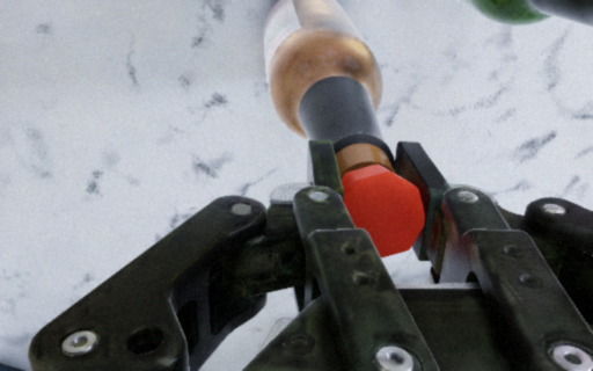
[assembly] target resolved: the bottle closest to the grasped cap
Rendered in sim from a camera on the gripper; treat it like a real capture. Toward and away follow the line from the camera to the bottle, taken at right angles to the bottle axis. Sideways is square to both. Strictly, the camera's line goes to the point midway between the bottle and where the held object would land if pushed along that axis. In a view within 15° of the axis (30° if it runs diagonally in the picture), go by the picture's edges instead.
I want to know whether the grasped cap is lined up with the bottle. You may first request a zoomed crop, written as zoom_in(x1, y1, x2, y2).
zoom_in(290, 170, 450, 330)
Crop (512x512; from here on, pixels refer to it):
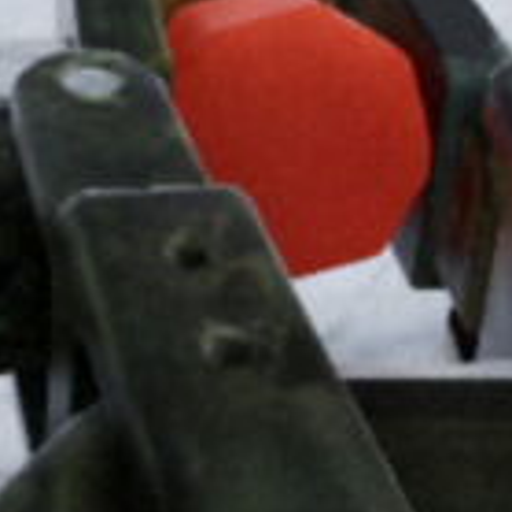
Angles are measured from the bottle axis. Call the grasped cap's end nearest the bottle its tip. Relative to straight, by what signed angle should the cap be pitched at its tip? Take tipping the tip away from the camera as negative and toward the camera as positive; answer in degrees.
+23°
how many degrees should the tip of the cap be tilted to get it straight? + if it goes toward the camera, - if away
+23°
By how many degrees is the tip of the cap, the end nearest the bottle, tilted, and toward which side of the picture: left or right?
8° to the left
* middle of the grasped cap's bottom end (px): [261, 115]
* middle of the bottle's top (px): [244, 64]
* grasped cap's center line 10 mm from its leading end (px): [285, 134]
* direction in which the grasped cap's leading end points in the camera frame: [-0.06, -0.12, 0.99]
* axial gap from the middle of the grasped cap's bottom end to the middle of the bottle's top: 8.2 mm
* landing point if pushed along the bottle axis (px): [244, 68]
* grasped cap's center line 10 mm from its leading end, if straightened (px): [284, 179]
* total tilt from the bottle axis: 24°
